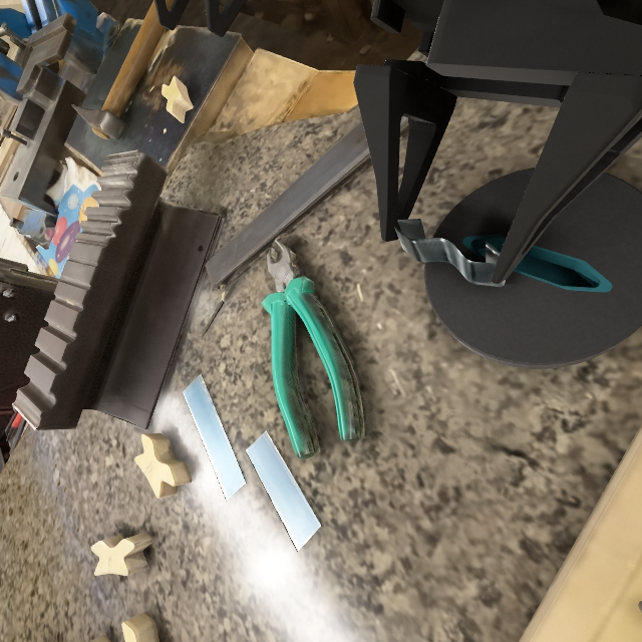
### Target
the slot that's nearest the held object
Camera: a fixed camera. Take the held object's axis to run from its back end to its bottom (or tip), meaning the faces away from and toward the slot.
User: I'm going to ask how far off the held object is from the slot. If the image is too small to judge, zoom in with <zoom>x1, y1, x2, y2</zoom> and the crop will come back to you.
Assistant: <zoom>252, 70, 642, 460</zoom>
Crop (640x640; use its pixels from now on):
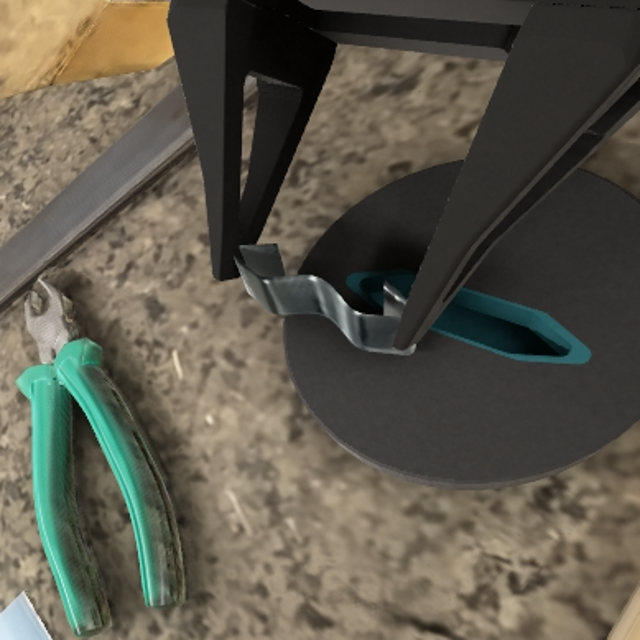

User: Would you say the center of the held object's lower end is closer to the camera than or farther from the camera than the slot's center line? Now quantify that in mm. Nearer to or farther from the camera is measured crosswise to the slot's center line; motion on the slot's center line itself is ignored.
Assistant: 9.8 mm farther

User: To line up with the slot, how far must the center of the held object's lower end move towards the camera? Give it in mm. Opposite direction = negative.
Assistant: 9.8

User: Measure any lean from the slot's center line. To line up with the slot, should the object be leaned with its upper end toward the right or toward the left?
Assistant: Its upper end should be leaned toward the left.

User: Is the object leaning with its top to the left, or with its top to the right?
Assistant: Top to the right

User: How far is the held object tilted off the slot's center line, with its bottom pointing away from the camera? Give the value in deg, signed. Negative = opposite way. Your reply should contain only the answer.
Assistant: -5

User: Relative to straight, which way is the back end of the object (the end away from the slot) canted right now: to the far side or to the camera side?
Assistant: Far side

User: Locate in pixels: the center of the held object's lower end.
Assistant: (324, 314)

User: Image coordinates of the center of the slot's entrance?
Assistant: (456, 311)

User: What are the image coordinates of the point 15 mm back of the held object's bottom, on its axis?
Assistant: (320, 291)

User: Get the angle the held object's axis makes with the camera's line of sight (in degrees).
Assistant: 29

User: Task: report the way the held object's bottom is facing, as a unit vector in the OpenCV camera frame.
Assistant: [0.40, 0.34, 0.85]

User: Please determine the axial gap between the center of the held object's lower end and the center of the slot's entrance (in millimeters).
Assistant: 4.1

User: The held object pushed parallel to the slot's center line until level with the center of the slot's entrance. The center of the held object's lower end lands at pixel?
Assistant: (326, 319)

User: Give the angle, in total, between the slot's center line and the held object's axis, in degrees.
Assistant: 9
